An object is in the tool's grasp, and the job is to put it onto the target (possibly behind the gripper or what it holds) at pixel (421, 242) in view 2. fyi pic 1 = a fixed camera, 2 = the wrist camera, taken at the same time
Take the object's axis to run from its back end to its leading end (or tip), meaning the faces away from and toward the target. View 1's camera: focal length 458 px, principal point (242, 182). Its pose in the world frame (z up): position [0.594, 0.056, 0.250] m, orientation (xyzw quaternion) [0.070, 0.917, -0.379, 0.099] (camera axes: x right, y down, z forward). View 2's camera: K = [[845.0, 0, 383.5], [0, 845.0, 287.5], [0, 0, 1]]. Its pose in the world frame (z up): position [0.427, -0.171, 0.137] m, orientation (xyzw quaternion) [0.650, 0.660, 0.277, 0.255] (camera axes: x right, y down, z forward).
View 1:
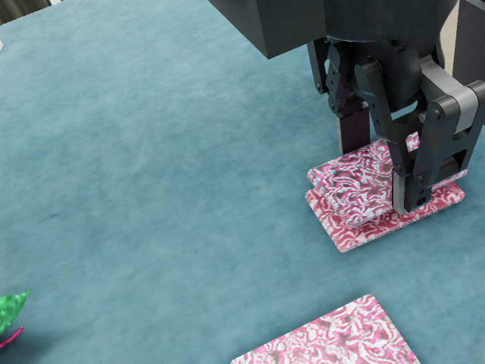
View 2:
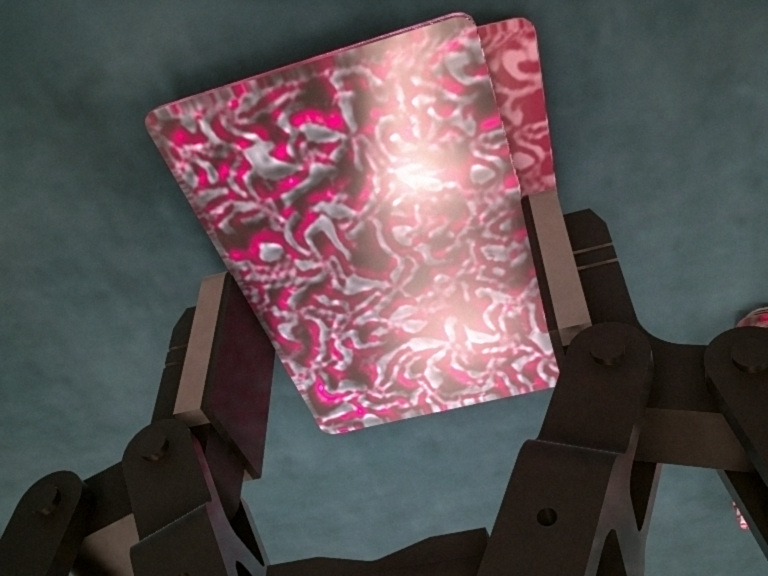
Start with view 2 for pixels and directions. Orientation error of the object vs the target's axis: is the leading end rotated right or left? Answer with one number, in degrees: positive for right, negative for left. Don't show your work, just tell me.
+0.7

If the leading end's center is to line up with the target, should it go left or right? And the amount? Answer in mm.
7 mm right

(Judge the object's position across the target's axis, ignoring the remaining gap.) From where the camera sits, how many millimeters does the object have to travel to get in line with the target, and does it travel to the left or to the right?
7 mm, to the right

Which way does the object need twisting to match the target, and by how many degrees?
Clockwise, 4.3°

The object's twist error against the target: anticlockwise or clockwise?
The twist error is anticlockwise.

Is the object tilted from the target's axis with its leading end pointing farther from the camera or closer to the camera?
farther

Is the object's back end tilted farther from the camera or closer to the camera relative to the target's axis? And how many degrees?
3.1 degrees closer

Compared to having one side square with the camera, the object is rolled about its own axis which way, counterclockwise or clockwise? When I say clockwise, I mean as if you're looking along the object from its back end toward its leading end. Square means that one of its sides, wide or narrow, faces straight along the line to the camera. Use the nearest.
counterclockwise

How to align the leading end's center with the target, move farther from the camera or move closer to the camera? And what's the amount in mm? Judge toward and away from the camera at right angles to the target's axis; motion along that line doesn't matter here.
5 mm farther

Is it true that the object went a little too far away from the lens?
No
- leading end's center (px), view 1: (383, 174)
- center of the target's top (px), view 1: (381, 193)
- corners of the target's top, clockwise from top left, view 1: (304, 191), (415, 144), (468, 195), (341, 250)
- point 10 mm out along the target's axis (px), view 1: (381, 183)
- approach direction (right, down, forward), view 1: [0.23, 0.68, 0.69]
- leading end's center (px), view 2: (386, 259)
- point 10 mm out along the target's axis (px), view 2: (424, 275)
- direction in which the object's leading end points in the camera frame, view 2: [-0.01, -0.66, 0.75]
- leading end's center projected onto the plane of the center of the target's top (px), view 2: (384, 227)
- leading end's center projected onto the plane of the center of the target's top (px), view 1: (384, 184)

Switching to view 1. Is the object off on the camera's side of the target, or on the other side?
the other side

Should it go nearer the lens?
Yes

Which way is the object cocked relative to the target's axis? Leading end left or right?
left

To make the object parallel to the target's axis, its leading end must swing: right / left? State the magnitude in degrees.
2.7 degrees right
